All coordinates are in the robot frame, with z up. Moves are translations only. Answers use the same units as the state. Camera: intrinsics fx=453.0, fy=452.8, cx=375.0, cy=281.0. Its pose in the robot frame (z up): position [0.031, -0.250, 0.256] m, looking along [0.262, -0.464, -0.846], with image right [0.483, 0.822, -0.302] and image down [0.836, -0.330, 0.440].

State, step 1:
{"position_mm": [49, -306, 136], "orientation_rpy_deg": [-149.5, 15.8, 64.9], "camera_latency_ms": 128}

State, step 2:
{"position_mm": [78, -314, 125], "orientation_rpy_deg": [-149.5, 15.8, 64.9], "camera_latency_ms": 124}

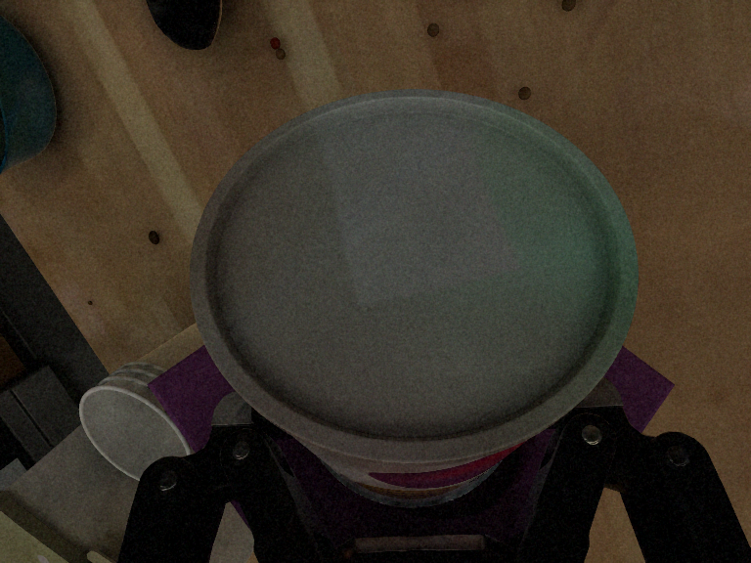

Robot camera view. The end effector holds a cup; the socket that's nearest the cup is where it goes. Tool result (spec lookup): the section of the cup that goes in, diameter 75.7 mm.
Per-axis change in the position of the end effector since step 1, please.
[29, -8, -11]
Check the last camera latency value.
124 ms
